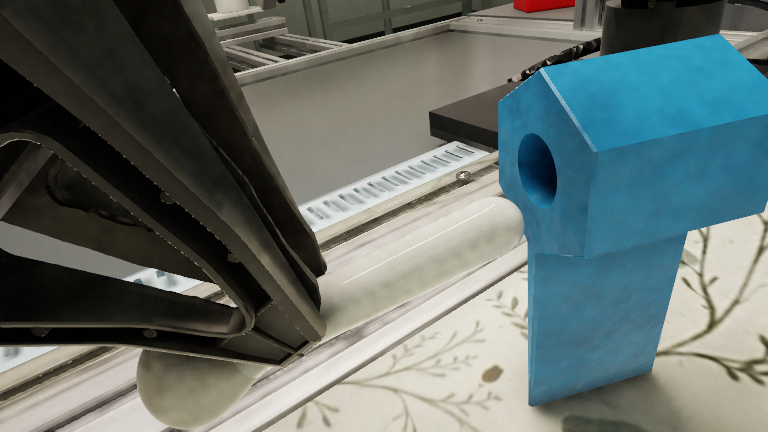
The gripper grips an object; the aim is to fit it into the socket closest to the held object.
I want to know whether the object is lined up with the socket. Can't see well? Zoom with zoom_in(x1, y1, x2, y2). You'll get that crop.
zoom_in(260, 30, 650, 420)
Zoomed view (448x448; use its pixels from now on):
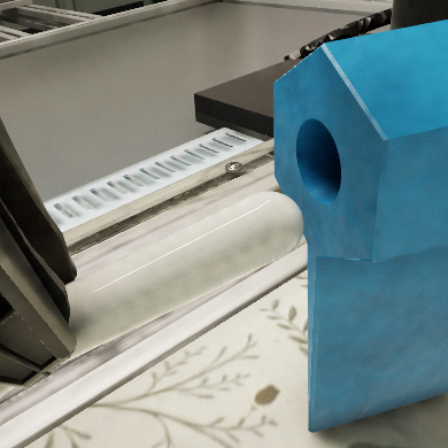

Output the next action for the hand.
Swing the object's back end 13.8 deg up in the image and 18.0 deg towards the camera, pivoting on its leading end. Move the object 8 mm up in the image and 2 mm away from the camera. Then push it straight in.
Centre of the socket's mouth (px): (317, 162)
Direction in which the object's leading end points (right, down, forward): [0.88, -0.45, -0.17]
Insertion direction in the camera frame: [0.97, -0.22, 0.13]
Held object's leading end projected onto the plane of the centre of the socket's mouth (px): (330, 202)
